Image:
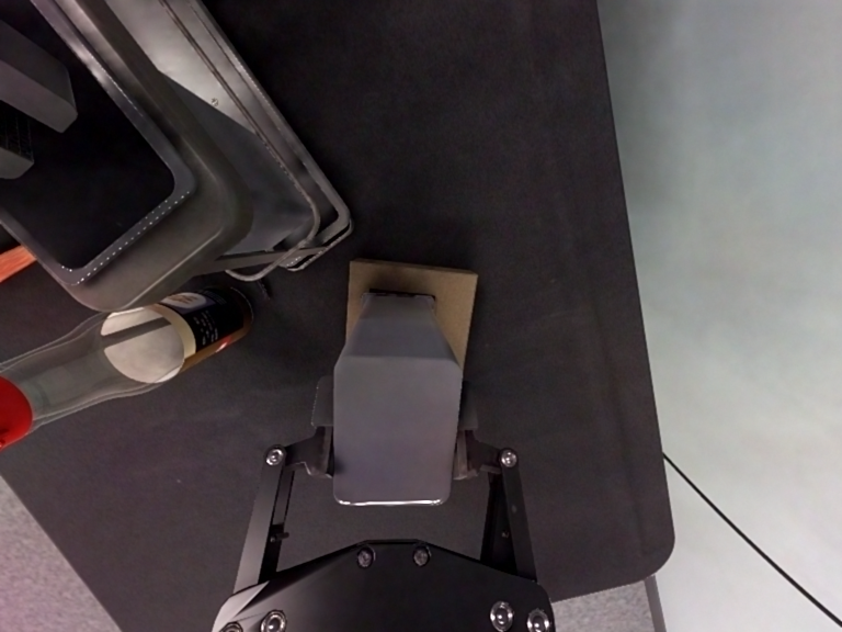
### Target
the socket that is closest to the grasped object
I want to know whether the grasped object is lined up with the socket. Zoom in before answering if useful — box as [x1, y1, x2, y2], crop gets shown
[230, 220, 530, 520]
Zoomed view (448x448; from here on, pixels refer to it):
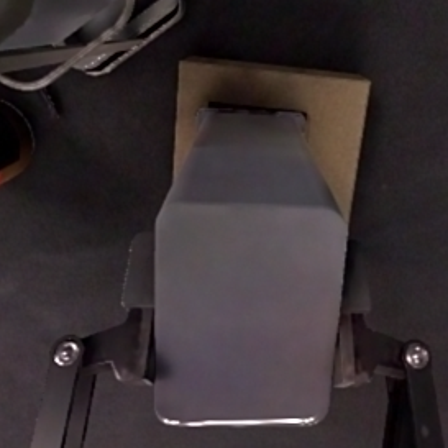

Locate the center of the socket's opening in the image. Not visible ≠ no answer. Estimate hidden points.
(249, 172)

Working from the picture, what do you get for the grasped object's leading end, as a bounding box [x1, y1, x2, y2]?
[192, 106, 306, 238]

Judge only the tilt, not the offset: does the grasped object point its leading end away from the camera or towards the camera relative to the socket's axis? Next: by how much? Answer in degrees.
2° away

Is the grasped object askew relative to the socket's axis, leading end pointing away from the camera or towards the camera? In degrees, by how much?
2° away

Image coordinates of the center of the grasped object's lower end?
(248, 175)

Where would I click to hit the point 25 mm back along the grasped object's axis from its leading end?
(248, 192)

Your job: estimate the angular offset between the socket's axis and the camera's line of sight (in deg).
18

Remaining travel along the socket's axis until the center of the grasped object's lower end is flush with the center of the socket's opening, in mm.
Hard to tell at this size: about 0 to 17 mm. A closer look would settle it.

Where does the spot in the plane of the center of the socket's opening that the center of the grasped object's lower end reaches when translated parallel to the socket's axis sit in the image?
(248, 172)

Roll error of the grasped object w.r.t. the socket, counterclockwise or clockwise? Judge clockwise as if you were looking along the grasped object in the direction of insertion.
Counterclockwise

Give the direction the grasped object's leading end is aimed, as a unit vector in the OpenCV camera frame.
[-0.08, -0.22, 0.97]

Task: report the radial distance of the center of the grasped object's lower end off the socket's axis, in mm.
0.7
